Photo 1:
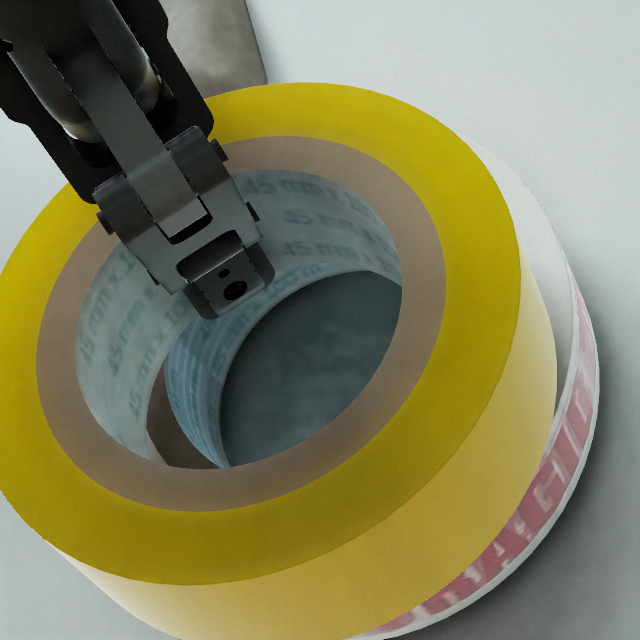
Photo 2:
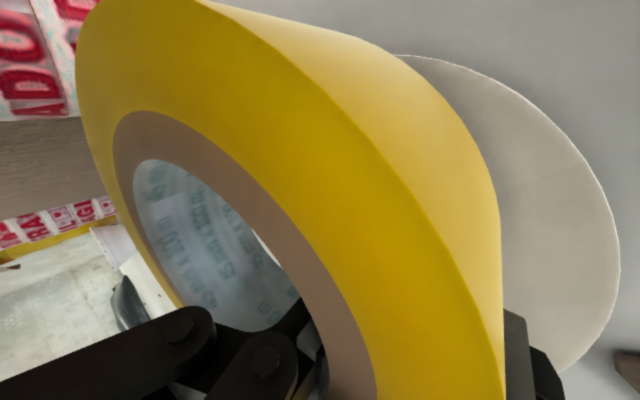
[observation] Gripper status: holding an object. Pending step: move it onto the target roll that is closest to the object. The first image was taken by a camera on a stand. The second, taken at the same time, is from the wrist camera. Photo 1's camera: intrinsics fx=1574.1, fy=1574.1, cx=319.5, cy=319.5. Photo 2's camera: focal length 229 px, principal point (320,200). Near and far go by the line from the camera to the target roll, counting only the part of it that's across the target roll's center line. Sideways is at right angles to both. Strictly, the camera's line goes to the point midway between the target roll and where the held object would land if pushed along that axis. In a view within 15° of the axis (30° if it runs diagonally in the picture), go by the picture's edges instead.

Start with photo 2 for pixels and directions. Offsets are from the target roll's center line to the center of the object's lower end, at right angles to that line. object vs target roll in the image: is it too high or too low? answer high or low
high
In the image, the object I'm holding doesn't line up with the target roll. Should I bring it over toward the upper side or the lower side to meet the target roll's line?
lower
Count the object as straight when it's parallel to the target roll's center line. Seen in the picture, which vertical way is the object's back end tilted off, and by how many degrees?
Down, 6°
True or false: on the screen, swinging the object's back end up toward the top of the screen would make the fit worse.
False
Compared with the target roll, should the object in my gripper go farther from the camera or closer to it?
It should go closer to the camera.
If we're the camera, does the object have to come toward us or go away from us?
toward us
